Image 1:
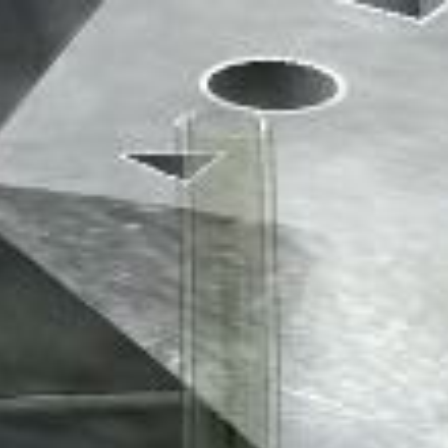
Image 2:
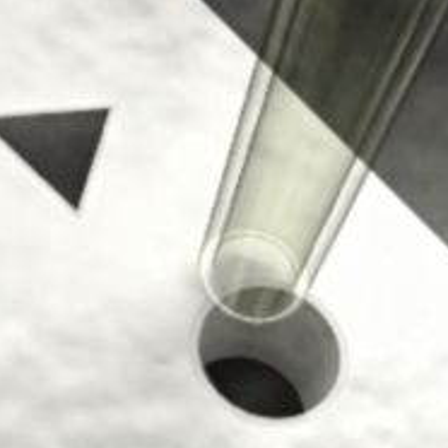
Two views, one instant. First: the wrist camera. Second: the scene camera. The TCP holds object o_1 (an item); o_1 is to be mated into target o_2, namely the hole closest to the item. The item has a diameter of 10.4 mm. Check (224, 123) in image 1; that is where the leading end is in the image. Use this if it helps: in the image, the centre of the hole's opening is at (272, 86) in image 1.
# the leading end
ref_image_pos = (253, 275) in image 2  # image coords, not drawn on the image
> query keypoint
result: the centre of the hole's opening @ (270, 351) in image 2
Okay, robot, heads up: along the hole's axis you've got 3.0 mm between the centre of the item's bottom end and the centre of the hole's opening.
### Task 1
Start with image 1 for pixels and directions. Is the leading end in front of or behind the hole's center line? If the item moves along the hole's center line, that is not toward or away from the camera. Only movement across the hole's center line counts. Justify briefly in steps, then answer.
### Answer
Image 1: leading end at (224, 123), hole at (272, 86)
Image 2: leading end at (253, 275), hole at (270, 351)
Let g be the gap along the axis, d the offset away from image 1's camera, and s the offset to the right in image 1
s ≈ -5.3 mm
In image 1 it looks 4.4 mm out along the axis: 0.91 g + 0.41 d + 0.01 s = 4.4
In image 2 it looks -4.3 mm across the axis (right is positive): -1.0 d + 0.06 s = -4.3
Solving: g = 3.1 mm, d = 4.0 mm
Final answer: behind
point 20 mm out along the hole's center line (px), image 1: (279, 255)
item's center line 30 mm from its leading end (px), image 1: (230, 377)
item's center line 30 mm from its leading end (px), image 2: (324, 96)
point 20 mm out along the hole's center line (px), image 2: (312, 257)
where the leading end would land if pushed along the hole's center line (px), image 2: (248, 289)
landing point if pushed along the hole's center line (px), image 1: (223, 99)

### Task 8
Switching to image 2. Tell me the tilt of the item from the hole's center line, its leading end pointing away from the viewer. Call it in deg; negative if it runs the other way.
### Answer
0

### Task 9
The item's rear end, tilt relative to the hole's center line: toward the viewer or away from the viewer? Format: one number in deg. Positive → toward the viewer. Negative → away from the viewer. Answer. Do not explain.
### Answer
0

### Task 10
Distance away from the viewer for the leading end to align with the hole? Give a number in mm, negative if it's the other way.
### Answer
-5.3

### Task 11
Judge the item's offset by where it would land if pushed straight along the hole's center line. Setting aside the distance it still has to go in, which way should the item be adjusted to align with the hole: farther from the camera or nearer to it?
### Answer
Nearer
